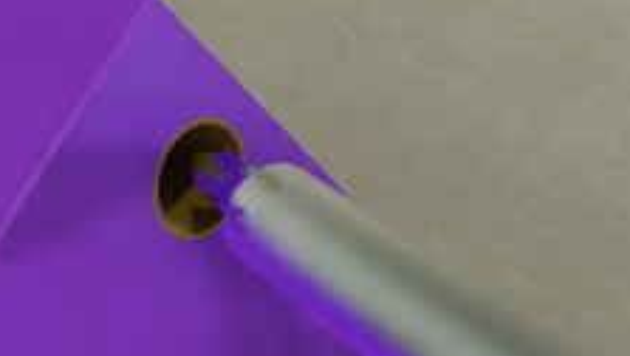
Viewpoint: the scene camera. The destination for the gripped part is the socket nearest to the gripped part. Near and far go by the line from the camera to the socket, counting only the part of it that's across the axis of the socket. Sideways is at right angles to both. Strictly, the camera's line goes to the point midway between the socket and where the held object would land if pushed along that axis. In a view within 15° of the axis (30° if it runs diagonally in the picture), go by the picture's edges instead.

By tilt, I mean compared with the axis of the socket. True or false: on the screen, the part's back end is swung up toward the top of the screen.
False

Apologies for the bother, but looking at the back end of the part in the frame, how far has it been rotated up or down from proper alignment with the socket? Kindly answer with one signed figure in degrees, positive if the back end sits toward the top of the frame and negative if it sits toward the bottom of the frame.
-9°

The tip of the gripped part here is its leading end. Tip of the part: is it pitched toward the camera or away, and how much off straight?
Away, 9°

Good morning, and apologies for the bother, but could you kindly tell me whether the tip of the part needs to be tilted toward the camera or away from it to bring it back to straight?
Toward

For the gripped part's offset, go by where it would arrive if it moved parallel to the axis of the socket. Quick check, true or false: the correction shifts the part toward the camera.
False

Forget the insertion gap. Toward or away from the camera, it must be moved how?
Away from the camera

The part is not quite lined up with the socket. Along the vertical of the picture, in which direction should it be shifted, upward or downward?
Downward

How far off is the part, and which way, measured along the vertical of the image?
1 mm toward the top

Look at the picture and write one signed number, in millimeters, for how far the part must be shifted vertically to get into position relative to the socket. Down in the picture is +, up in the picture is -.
+1 mm
